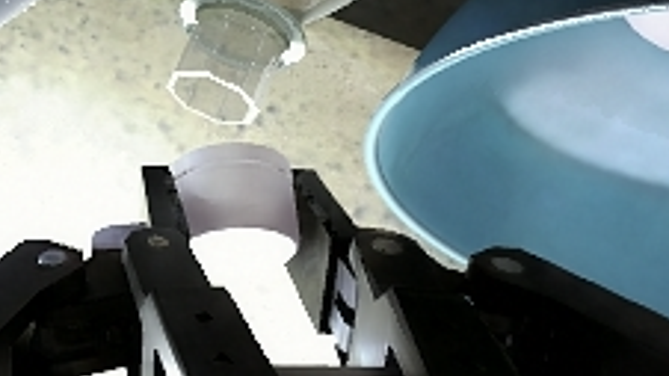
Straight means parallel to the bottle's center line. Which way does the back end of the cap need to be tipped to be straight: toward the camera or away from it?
The back end needs to be tipped away from the camera.
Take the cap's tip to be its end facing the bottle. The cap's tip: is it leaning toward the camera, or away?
away
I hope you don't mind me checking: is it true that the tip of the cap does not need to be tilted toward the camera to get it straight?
No
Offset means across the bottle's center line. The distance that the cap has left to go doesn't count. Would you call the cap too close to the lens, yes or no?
No
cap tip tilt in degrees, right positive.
-23
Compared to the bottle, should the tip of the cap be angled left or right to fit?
Right.
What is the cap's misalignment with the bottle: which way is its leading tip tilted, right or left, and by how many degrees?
Left, 23 degrees
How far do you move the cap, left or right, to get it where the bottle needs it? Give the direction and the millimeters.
10 mm left
